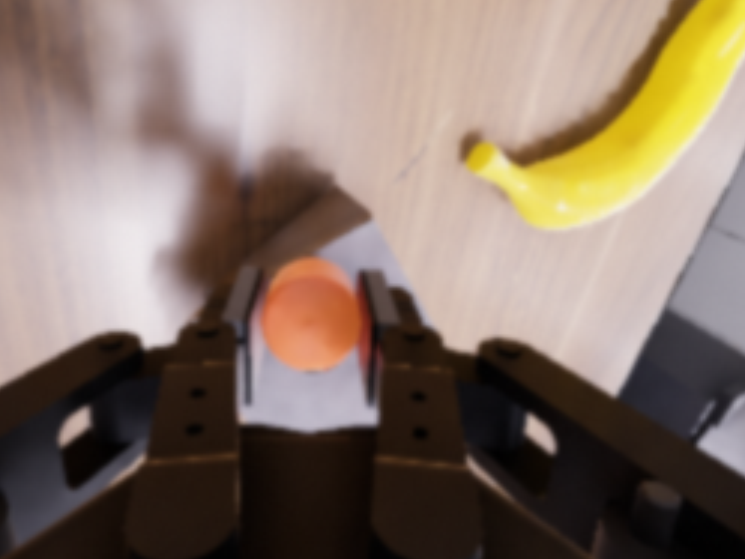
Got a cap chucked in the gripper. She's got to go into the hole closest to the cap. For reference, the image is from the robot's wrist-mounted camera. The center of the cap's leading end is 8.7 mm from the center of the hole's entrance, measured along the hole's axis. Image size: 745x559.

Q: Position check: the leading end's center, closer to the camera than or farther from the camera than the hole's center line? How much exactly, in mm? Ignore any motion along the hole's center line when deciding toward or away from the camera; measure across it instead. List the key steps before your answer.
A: Leading end at (311,301), hole at (311,330)
Gap along the axis ≈ 8.7 mm
Pushed straight in, it lands at (313,295)
Its miss has a component of 34.9 px closer to the camera
Scale that way ≈ 3.01 px/mm
Offset = 34.9 / 3.01 = 11.6 mm
Final answer: 11.6 mm closer
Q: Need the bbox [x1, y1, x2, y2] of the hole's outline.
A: [268, 288, 355, 372]
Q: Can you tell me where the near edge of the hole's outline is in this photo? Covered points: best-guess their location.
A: (322,289)
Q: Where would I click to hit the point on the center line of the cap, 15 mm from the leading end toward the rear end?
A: (311,314)
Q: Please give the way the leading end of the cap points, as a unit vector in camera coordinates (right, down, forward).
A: [0.00, -0.16, 0.99]
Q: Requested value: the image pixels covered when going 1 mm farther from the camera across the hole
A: 3.0
